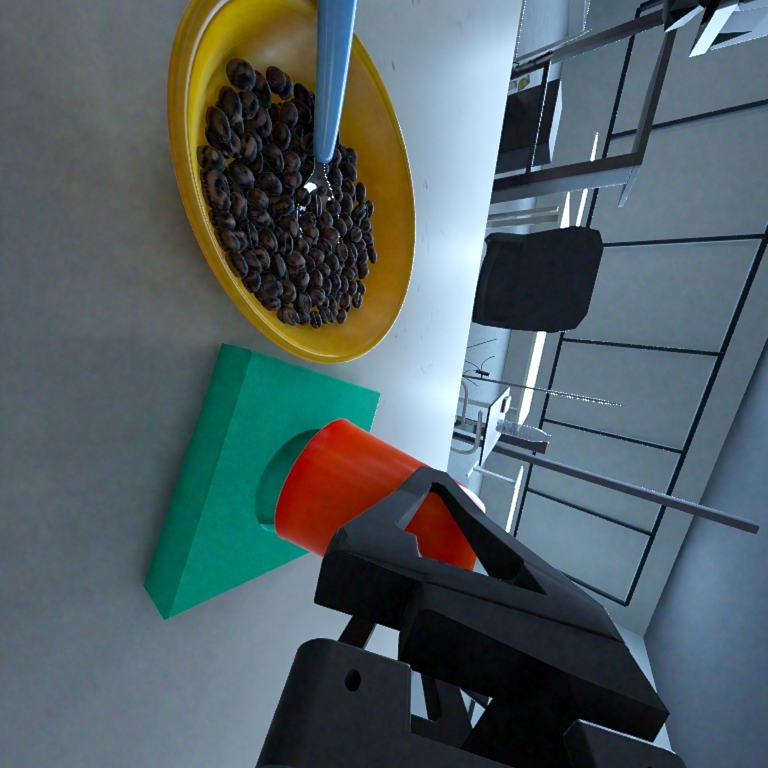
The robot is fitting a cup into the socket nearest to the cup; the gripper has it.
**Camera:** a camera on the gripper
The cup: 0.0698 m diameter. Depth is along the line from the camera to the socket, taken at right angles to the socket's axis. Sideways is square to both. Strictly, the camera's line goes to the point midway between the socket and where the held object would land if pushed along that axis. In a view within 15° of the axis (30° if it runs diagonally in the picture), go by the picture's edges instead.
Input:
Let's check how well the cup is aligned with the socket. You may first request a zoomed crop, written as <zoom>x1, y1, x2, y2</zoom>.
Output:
<zoom>110, 260, 510, 660</zoom>
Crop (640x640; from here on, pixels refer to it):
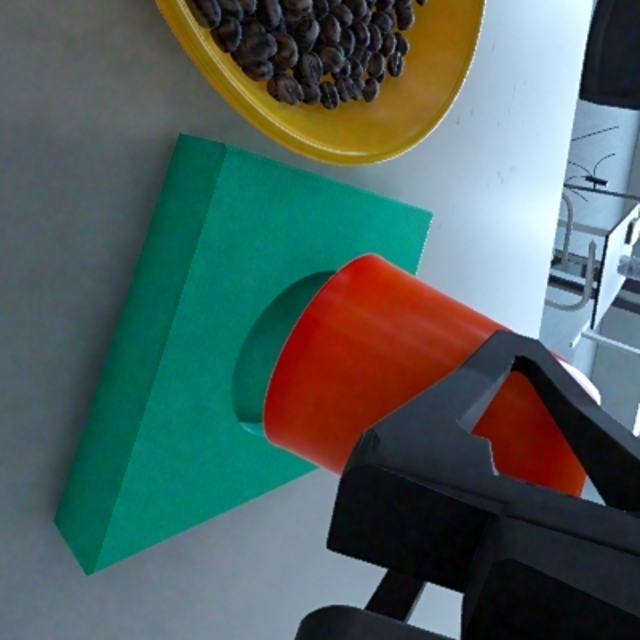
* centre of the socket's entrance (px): [309, 351]
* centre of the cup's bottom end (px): [334, 344]
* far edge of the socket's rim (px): [350, 372]
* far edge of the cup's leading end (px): [360, 360]
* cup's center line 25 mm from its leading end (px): [394, 375]
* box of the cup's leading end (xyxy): [261, 253, 386, 443]
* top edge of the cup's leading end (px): [382, 260]
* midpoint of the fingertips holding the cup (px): [492, 410]
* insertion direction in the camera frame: [-0.83, -0.20, 0.52]
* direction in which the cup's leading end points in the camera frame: [-0.89, -0.33, 0.30]
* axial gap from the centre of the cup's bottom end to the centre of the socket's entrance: 26.9 mm
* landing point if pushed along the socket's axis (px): [286, 318]
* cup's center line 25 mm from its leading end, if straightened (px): [388, 372]

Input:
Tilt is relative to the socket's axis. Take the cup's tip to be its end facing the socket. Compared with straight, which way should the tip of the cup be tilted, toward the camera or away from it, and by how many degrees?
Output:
Away from the camera, 15°

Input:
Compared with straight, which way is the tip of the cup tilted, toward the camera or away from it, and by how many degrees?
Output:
Toward the camera, 15°

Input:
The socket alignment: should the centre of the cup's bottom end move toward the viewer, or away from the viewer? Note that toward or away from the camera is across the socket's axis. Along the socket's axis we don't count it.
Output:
away

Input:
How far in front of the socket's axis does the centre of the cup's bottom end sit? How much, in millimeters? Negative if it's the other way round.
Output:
22.5

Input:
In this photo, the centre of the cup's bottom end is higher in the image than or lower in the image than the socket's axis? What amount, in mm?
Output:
higher, 6.5 mm

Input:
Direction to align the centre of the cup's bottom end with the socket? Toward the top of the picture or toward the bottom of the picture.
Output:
down
